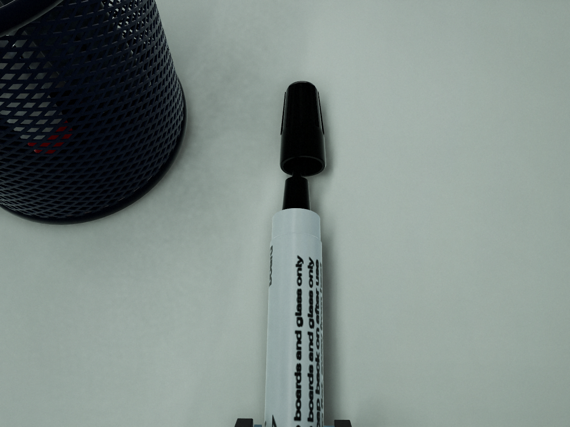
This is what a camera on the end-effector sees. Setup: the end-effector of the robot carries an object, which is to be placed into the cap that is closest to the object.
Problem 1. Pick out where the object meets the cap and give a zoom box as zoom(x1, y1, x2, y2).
zoom(260, 110, 370, 220)
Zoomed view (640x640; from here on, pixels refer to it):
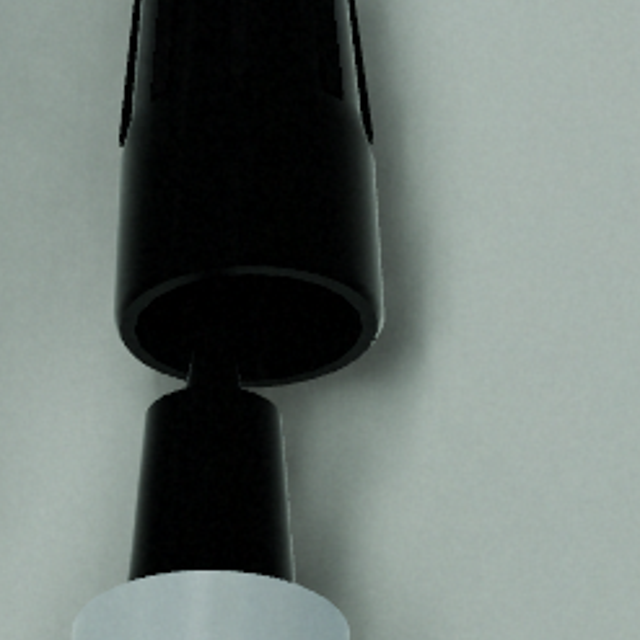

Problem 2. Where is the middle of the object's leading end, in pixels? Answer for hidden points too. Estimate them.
[214, 332]

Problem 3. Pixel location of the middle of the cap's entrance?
[248, 329]

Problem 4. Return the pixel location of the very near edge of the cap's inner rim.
[248, 273]

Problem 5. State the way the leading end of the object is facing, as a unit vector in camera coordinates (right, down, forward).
[0.02, -0.89, 0.46]

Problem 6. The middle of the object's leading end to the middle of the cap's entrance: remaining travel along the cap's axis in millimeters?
1.5 mm

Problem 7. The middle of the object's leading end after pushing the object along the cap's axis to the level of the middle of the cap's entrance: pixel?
[213, 310]

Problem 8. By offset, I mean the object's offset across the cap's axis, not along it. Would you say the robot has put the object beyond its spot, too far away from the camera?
No

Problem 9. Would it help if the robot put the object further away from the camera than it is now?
Yes

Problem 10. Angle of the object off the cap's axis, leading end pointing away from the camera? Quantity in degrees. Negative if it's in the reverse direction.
4

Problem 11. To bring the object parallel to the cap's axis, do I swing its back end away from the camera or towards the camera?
away

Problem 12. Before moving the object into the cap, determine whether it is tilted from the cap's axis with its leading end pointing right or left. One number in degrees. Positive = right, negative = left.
1
